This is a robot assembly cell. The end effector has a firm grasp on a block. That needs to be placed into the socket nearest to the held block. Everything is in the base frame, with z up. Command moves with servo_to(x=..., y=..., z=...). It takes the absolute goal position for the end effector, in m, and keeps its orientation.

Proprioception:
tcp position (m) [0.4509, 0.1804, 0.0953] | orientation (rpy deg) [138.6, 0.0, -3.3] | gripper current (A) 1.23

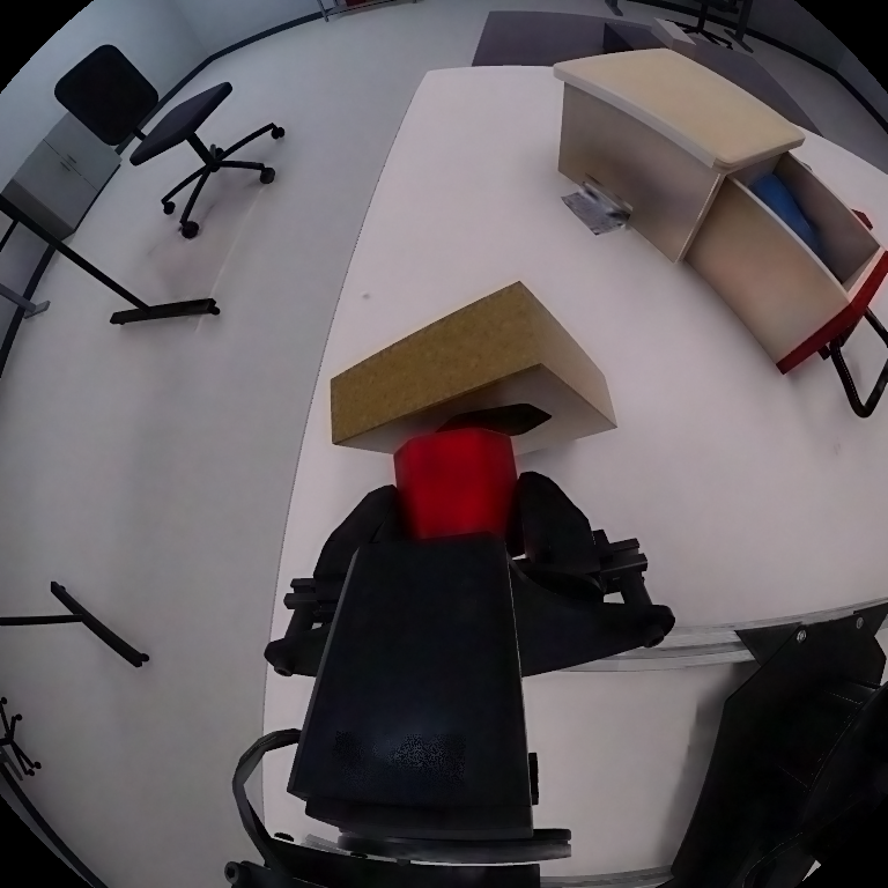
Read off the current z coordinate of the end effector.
0.0953 m
